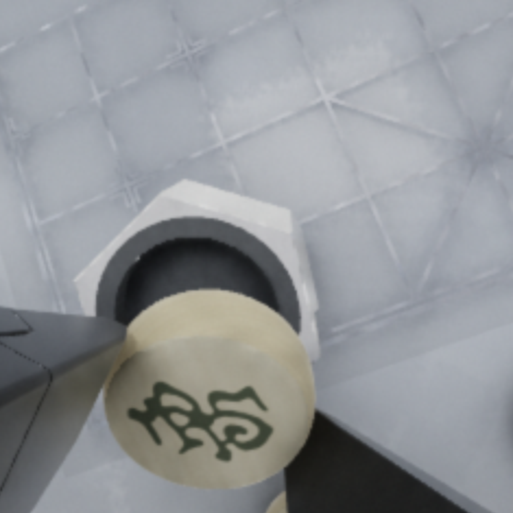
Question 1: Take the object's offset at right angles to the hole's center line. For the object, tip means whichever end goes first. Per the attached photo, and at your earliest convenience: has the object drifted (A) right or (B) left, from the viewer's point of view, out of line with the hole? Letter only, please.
A
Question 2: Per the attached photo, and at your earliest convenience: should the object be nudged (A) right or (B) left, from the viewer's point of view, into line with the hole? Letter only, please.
B
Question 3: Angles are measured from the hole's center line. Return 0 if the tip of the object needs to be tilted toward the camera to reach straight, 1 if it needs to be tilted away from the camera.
1
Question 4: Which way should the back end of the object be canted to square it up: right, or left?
It should be canted left.
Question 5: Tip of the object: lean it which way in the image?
Right
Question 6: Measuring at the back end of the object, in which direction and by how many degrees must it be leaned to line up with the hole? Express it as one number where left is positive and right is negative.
+6°
